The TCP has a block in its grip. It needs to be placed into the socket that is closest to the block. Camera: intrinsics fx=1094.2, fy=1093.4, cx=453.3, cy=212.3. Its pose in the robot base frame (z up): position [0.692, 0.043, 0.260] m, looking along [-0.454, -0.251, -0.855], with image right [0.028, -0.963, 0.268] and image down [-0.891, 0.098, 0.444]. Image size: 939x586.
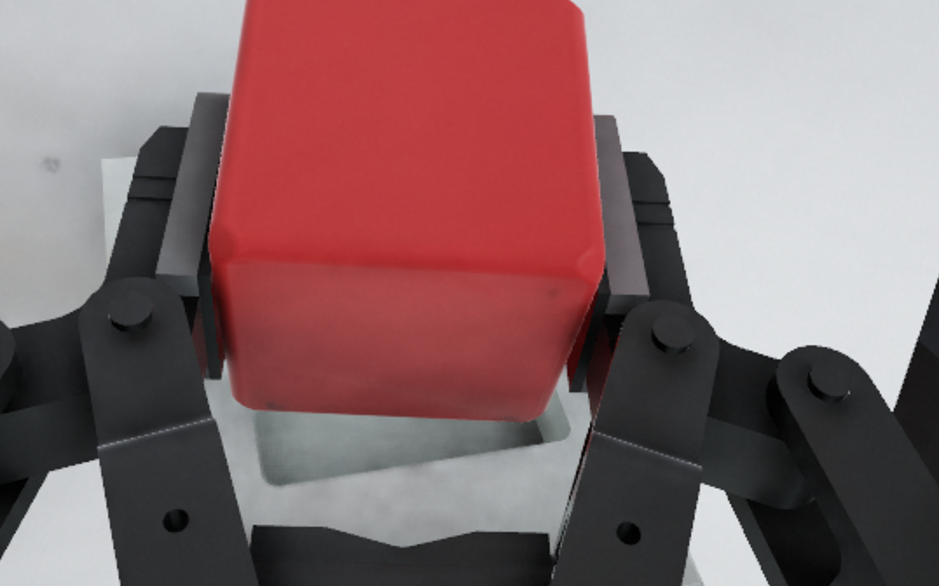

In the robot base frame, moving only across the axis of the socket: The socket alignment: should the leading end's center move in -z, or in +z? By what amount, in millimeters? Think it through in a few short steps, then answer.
Move right ≈ 0.5 mm, along [-0.09, -0.96, 0.28]
Move away from the camera ≈ 4.0 mm, along [0.30, -0.29, -0.91]
z: 0.5 × 0.28 + 4.0 × -0.91 = -3.5 mm
Answer: -z, 3.5 mm
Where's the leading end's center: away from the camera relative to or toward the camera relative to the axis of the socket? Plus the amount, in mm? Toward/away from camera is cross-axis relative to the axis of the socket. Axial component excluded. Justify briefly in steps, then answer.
Leading end at (394, 287), socket at (391, 338)
Gap along the axis ≈ 18.5 mm
Pushed straight in, it lands at (386, 356)
Its miss has a component of 17.9 px toward the camera
Scale that way ≈ 4.43 px/mm
Offset = 17.9 / 4.43 = 4.0 mm
Answer: Toward, 4.0 mm
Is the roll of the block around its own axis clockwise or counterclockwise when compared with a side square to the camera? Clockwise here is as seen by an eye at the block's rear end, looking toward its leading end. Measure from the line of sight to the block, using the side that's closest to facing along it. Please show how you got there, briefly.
Across its leading end, its midline runs from (249, 279) to (536, 295)
Square to the camera, that would run from (250, 271) to (536, 303)
So it's rolled about 4° counterclockwise
Answer: Counterclockwise
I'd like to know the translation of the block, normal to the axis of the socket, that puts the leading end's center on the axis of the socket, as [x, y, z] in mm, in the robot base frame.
[1.2, -1.6, -3.5]
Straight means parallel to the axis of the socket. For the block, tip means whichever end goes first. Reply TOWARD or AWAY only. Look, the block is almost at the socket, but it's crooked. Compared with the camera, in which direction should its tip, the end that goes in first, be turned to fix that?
TOWARD
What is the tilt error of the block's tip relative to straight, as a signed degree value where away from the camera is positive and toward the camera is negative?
+11°
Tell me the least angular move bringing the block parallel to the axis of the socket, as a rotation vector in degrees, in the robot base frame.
[1, 11, -3]
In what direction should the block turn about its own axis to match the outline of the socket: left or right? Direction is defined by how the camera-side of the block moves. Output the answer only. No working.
Right
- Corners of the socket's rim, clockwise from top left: (227, 249), (491, 221), (575, 438), (263, 488)
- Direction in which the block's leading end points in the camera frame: [-0.10, 0.56, 0.82]
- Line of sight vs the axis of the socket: 39°
